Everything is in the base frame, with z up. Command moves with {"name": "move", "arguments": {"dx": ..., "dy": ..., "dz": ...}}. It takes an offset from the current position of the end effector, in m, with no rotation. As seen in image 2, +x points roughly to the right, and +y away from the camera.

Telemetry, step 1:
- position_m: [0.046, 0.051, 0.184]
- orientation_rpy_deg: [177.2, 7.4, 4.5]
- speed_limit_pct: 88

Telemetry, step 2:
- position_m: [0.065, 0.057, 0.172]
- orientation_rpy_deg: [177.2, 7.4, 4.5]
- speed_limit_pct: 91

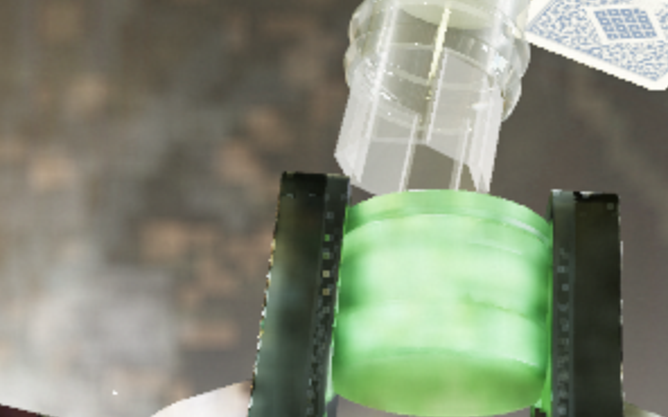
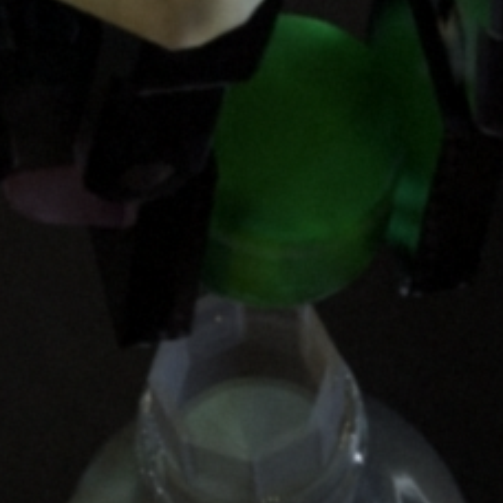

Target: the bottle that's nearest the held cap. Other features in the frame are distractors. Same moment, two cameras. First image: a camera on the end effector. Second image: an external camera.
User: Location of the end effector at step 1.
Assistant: [0.046, 0.051, 0.184]

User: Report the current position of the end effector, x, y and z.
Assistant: [0.065, 0.057, 0.172]
